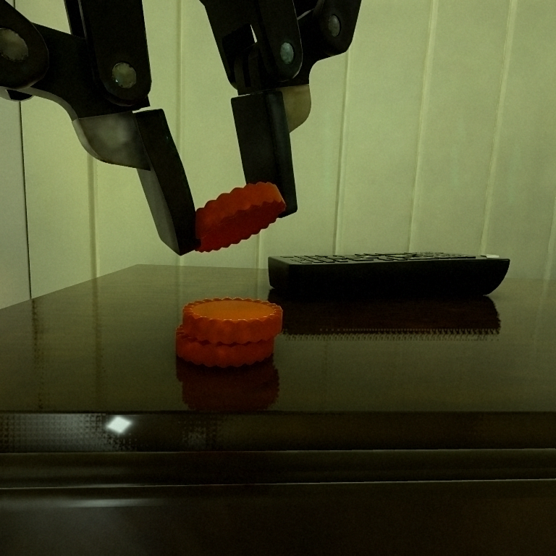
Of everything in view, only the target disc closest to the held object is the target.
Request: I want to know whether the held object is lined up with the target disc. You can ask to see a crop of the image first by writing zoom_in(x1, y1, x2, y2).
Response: zoom_in(120, 190, 310, 380)
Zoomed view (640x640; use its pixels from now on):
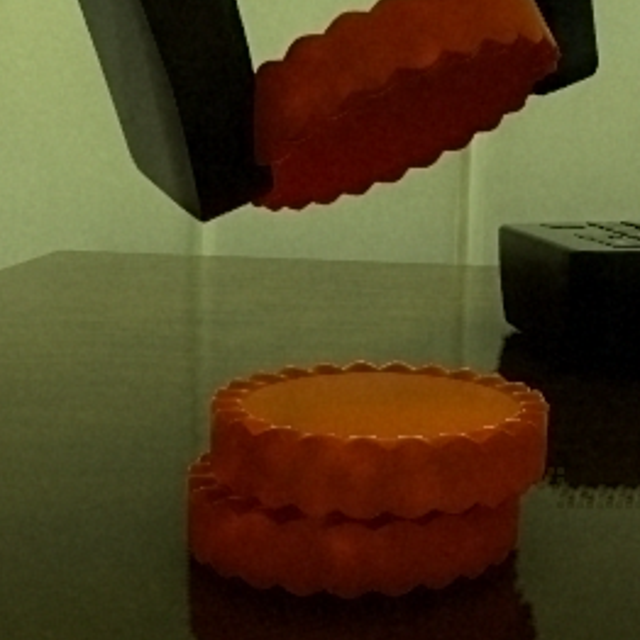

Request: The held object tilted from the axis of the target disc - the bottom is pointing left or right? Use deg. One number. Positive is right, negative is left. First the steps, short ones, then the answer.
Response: Bottom at [408, 133]
10 mm back along its center line: [362, 40]
If it were straight, that would be at [411, 24]
The difference has a component of 49.2 px left
At about 10.89 px/mm, that's 49.2 / 10.89 = 4.5 mm
Its tail end leans asin(4.5 / 10) = 27° that way, so its bottom points right
=> +27

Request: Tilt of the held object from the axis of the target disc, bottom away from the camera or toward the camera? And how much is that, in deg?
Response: Toward, 18°
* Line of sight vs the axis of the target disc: 76°
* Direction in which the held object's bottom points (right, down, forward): [0.44, 0.89, -0.09]

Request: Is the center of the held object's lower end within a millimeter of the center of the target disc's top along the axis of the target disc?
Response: No
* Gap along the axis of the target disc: 25.0 mm
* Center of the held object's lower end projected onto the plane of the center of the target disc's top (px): [400, 395]
